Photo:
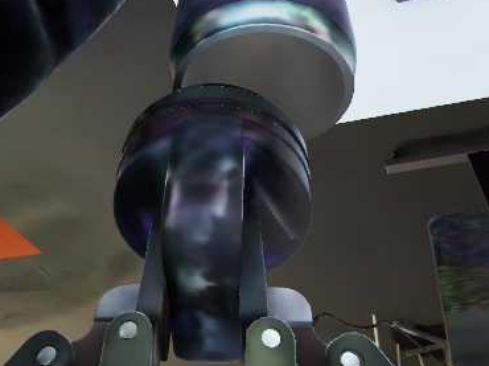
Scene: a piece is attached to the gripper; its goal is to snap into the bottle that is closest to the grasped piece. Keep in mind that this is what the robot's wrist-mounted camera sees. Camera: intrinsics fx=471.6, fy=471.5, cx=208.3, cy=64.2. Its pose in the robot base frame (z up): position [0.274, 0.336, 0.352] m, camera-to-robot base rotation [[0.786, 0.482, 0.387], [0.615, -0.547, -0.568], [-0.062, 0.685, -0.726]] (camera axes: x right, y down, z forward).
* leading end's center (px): (215, 151)
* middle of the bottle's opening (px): (261, 94)
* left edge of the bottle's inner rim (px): (180, 92)
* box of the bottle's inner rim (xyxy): [180, 32, 345, 144]
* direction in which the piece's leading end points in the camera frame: [0.06, -0.48, 0.88]
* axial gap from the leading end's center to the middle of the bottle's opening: 17 mm
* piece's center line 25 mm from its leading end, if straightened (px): (212, 203)
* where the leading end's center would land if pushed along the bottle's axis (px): (217, 121)
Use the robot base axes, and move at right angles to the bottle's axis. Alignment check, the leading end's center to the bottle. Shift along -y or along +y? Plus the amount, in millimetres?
27 mm +y
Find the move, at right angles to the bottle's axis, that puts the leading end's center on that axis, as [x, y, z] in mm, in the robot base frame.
[3.1, 26.9, 0.0]
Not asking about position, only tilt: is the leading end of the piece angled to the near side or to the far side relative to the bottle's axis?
far side
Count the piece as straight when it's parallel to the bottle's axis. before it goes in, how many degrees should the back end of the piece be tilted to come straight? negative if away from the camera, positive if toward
-15°
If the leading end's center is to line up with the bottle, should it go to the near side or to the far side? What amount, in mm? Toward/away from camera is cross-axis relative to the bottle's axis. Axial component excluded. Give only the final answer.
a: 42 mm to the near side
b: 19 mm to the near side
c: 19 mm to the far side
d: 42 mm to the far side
b
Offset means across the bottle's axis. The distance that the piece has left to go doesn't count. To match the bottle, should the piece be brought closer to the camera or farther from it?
Closer
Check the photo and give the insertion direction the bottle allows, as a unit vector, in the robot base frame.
[0.00, 0.00, -1.00]
